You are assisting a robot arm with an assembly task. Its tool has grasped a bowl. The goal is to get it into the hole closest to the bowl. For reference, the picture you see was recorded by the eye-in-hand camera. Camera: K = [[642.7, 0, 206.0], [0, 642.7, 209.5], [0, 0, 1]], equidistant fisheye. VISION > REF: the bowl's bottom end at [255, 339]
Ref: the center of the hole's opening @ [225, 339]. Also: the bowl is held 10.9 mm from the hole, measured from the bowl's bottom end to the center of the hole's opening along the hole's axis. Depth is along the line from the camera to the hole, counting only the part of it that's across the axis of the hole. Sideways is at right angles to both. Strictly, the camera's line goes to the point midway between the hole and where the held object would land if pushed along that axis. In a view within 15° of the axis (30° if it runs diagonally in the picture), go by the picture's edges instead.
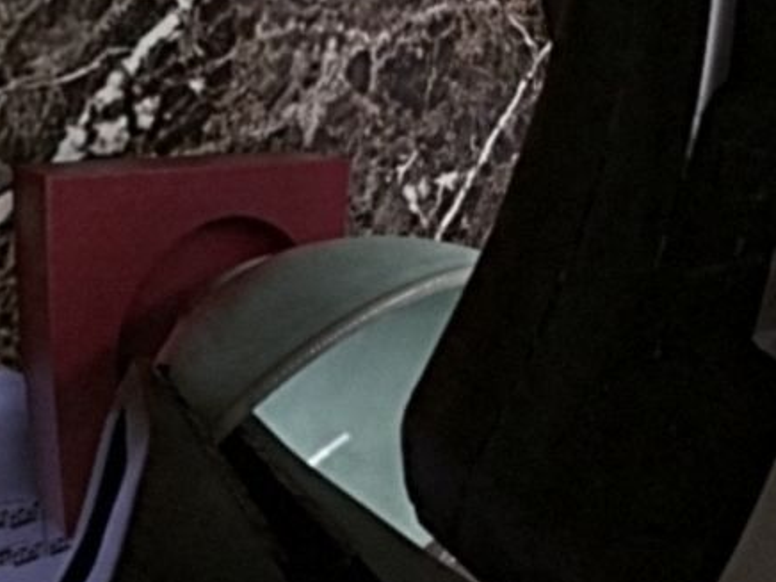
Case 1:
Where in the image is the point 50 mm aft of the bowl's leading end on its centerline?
[349, 459]
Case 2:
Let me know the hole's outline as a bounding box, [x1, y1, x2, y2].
[115, 215, 313, 451]
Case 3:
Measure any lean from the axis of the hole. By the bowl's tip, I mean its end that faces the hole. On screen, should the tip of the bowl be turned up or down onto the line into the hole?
down
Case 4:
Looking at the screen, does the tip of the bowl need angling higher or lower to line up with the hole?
Lower
